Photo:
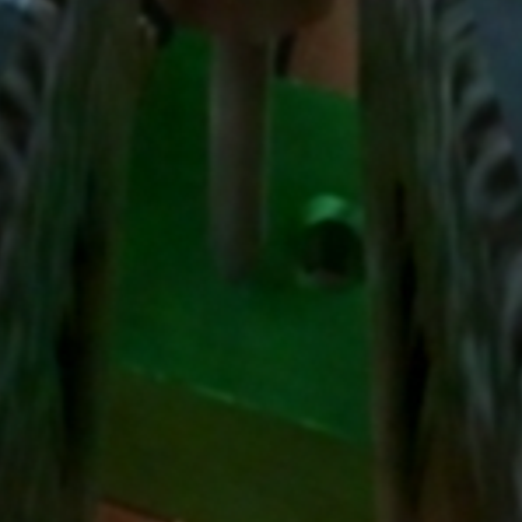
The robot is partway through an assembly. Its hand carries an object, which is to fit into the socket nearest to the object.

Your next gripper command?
Tilt the object's upper end 12° toward the viewer, pivoting on its leading end. Move the object 7.8 mm to the right and 4.2 mm away from the viewer. Then slide it straight in.
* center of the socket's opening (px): (330, 244)
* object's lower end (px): (235, 279)
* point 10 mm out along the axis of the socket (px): (336, 180)
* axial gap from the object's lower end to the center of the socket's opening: 1.5 mm
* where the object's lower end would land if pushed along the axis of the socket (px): (235, 288)
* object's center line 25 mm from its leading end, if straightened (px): (237, 105)
